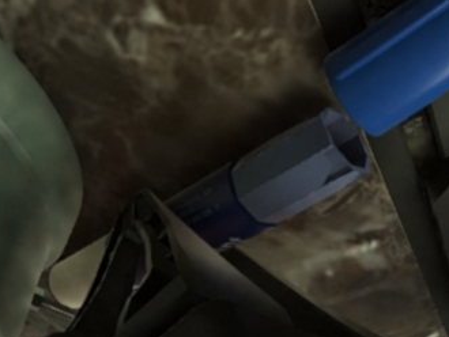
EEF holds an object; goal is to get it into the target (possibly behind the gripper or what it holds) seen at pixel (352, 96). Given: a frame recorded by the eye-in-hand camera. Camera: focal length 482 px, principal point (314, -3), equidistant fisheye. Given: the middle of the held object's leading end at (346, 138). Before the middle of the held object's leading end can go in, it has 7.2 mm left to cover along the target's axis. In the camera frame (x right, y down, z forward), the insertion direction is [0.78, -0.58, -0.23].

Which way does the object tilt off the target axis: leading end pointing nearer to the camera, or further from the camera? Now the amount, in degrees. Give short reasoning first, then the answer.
Leading end at (346, 138)
50 mm back along its center line: (198, 222)
If it were straight, that would be at (195, 224)
The difference has a component of 3.5 px further from the camera
At about 2.32 px/mm, that's 3.5 / 2.32 = 1.5 mm
Its tail end leans asin(1.5 / 50) = 2° that way, so its leading end points nearer to the camera
Final answer: Nearer, 2°
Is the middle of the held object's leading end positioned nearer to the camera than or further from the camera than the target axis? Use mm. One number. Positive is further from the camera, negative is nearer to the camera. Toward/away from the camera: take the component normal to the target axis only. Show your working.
Leading end at (346, 138), target at (352, 96)
Gap along the axis ≈ 7.2 mm
Pushed straight in, it lands at (372, 122)
Its miss has a component of 2.7 px further from the camera
Scale that way ≈ 1.3 px/mm
Offset = 2.7 / 1.3 = 2.1 mm
Final answer: 2.1
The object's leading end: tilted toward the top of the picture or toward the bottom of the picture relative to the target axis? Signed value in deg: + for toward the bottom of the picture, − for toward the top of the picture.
0
